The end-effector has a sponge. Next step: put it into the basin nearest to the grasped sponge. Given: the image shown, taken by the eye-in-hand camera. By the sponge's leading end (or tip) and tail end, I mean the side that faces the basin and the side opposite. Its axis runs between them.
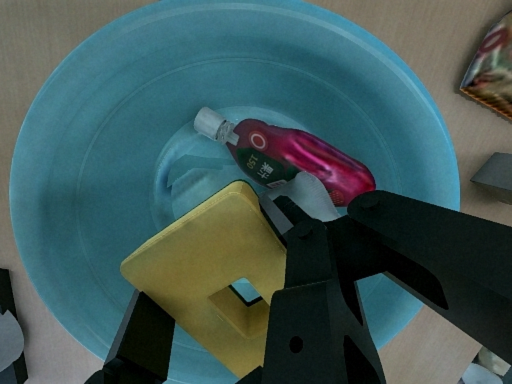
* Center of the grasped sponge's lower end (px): (245, 273)
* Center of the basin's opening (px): (242, 251)
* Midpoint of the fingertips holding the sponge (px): (214, 252)
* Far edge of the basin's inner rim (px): (238, 373)
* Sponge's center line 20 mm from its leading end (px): (245, 301)
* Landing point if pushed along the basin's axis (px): (245, 266)
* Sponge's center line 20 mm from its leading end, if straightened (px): (245, 301)

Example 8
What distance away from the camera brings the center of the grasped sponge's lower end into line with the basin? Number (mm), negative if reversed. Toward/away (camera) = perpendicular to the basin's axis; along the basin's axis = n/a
-10.7

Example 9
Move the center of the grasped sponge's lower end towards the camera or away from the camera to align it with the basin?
Towards
